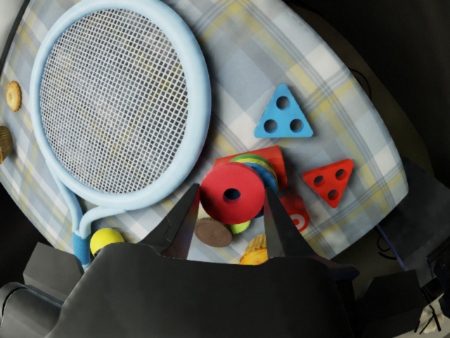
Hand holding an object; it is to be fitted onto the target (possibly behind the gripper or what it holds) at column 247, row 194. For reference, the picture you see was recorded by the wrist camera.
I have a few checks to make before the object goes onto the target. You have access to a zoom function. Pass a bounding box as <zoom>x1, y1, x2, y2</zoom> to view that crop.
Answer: <zoom>160, 130, 300, 270</zoom>
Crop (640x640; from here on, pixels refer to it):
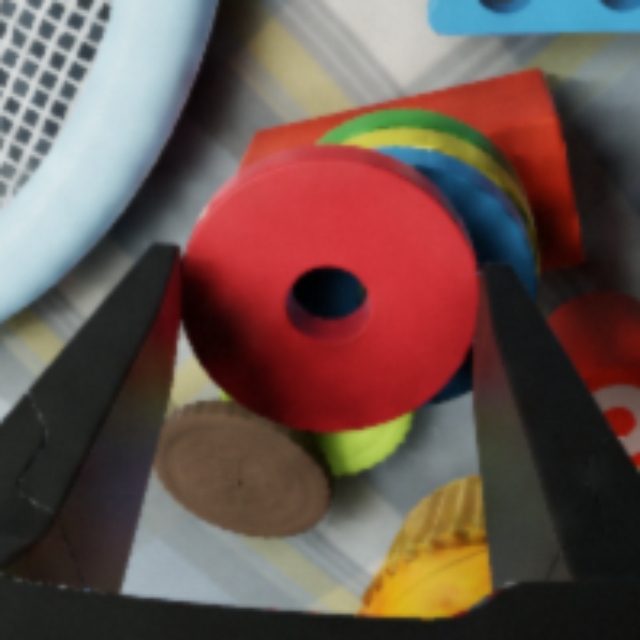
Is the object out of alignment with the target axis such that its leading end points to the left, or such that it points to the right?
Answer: Left
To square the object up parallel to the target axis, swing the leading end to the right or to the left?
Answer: Right
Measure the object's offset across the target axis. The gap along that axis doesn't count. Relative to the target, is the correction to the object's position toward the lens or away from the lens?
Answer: Away from the lens
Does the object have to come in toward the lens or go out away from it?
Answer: out
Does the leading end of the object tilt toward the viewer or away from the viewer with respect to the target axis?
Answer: Away
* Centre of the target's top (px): [396, 295]
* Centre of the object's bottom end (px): [330, 282]
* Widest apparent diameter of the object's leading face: 290 px
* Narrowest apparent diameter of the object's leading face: 264 px
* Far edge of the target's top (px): [378, 410]
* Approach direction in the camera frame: [0.12, -0.39, 0.91]
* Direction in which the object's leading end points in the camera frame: [0.07, -0.33, 0.94]
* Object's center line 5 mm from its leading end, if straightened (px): [327, 299]
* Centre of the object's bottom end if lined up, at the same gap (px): [395, 308]
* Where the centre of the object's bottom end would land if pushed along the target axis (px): [332, 269]
